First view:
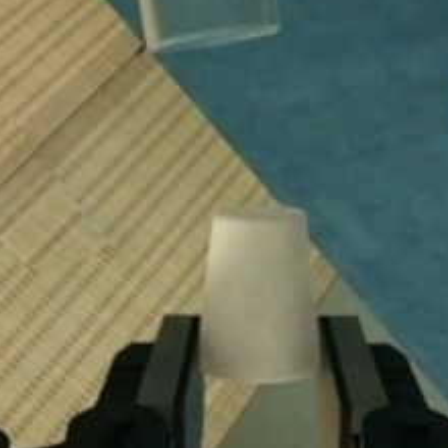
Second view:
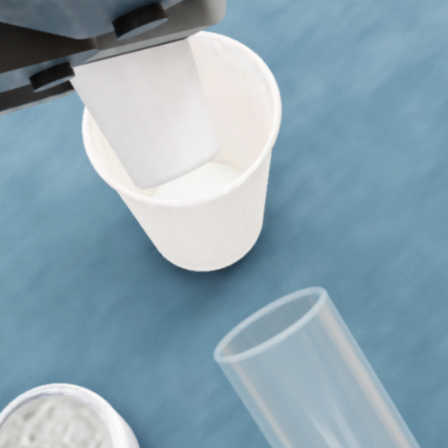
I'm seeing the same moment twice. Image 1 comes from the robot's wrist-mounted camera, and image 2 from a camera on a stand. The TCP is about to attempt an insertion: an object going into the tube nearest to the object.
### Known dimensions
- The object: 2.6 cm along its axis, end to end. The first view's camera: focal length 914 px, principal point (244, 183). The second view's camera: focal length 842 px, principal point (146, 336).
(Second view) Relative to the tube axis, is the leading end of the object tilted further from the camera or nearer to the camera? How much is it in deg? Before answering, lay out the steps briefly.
If it were straight, the object would be seen about 87° from end-on
It's seen about 81° from end-on
Its rear end leans 87 - 81 = 6° nearer to the camera, so its leading end points further from the camera
Answer: further, 6°
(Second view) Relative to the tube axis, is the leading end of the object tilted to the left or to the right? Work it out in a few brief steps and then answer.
Leading end at (179, 170)
10 mm back along its center line: (153, 112)
If it were straight, that would be at (146, 116)
The difference has a component of 8.3 px to the right
At about 6.31 px/mm, that's 8.3 / 6.31 = 1.3 mm
Its rear end leans asin(1.3 / 10) = 7° that way, so its leading end points to the left
Answer: left
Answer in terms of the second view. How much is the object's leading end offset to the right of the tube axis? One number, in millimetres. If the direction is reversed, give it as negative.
0.9
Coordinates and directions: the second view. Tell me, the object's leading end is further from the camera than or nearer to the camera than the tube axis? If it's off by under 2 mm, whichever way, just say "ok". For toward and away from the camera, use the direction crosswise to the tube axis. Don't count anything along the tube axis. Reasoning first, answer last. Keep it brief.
The second view: leading end at (179, 170), tube at (267, 321)
The first view: leading end at (259, 210), tube at (214, 41)
Let g be the gap along the axis, d the offset away from the second view's camera, and s the offset to the right in the second view
s ≈ 0.9 mm
In the second view it looks 28.5 mm out along the axis: 0.97 g + 0.25 d = 28.5
In the first view it looks 2.9 mm across the axis (right is positive): 0.64 d - 0.77 s = 2.9
Solving: g = 27.9 mm, d = 5.6 mm
Answer: further
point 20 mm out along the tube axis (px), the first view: (235, 167)
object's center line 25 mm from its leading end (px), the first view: (258, 359)
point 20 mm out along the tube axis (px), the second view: (202, 217)
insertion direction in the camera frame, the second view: [0.54, 0.82, 0.19]
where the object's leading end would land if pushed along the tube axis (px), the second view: (267, 311)
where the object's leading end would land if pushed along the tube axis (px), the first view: (232, 40)
